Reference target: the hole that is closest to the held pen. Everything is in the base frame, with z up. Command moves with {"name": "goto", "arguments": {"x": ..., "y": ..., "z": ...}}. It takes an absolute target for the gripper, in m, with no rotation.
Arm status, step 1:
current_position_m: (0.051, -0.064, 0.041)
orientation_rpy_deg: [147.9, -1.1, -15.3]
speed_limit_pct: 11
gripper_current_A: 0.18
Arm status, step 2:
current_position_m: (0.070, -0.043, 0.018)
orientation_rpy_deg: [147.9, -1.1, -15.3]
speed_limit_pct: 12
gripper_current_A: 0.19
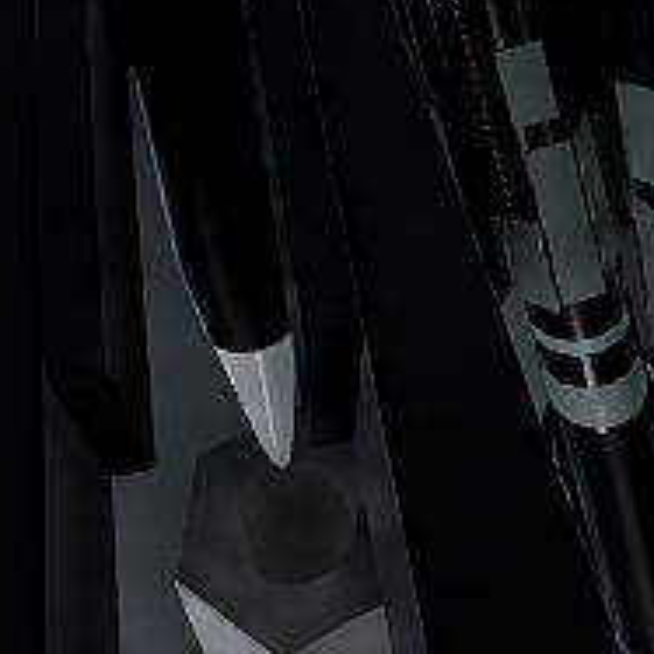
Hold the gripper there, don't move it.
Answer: {"name": "goto", "arguments": {"x": 0.070, "y": -0.043, "z": 0.018}}
